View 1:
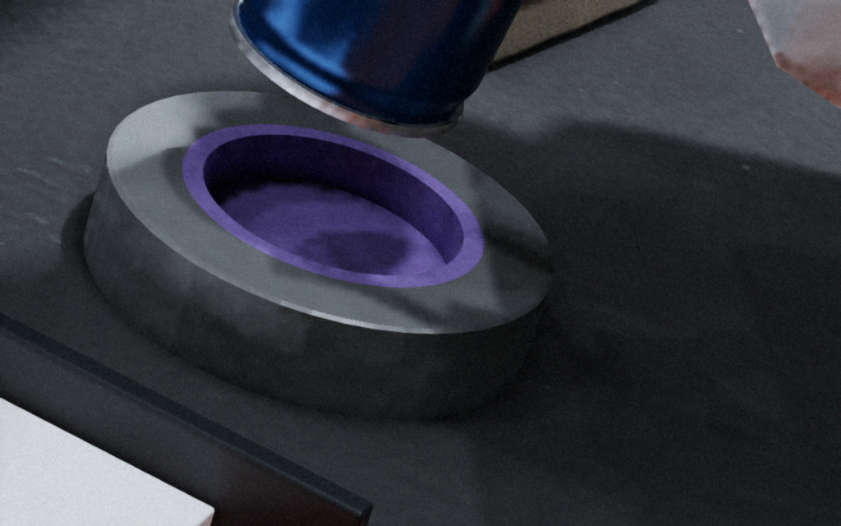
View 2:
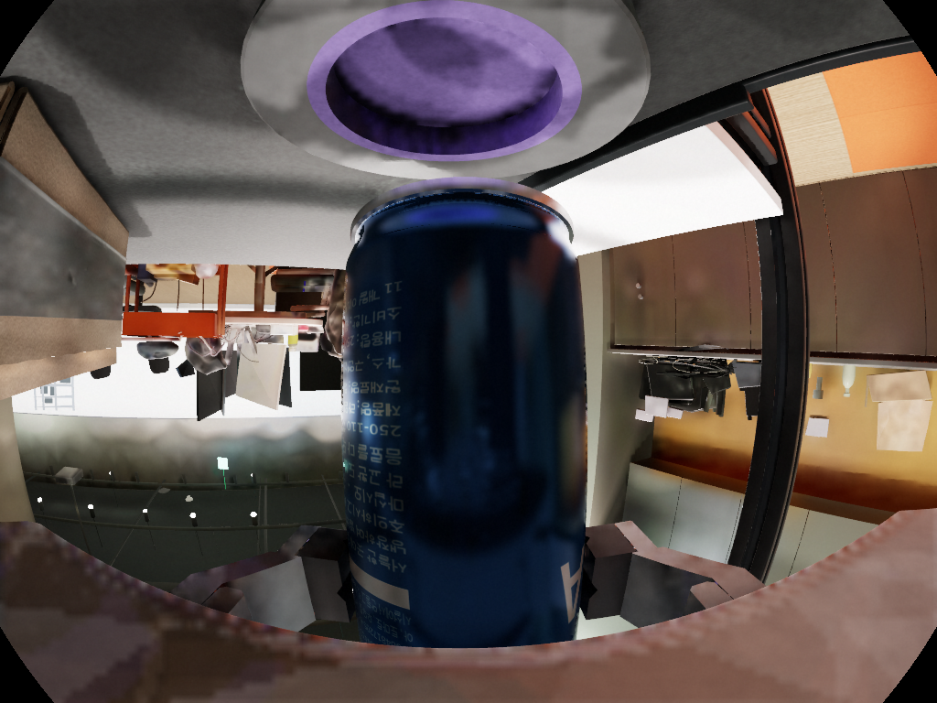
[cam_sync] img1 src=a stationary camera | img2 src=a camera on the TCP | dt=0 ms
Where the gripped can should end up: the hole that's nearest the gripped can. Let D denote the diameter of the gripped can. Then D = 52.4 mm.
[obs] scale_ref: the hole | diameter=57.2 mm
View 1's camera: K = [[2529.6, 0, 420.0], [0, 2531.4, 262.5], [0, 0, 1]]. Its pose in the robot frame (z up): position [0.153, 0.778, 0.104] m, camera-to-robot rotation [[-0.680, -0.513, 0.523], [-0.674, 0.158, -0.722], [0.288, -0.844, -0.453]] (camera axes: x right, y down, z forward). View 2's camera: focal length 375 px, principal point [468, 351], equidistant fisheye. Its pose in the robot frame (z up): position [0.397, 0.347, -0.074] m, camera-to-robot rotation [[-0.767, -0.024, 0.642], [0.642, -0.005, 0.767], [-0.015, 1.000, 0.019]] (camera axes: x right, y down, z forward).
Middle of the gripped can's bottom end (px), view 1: [344, 65]
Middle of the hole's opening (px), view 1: [334, 202]
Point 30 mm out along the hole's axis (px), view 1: [374, 77]
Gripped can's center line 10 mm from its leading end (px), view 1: [364, 24]
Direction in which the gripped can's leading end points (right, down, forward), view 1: [-0.42, 0.79, 0.44]
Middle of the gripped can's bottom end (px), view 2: [462, 235]
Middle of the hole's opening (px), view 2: [443, 101]
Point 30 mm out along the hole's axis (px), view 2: [438, 210]
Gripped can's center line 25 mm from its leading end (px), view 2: [463, 340]
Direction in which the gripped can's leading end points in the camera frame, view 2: [-0.01, -0.99, 0.12]
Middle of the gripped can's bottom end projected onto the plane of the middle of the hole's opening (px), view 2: [464, 118]
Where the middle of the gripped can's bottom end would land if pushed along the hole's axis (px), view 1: [300, 205]
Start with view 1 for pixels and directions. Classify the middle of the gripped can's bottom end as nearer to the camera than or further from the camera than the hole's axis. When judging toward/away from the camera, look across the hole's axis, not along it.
Nearer
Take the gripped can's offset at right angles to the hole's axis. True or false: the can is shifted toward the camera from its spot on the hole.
True
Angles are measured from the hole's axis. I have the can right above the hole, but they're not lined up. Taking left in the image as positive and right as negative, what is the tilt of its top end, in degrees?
-8.2°
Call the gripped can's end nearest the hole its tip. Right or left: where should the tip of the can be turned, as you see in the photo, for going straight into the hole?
right
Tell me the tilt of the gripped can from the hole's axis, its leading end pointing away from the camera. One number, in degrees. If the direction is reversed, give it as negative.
0.1
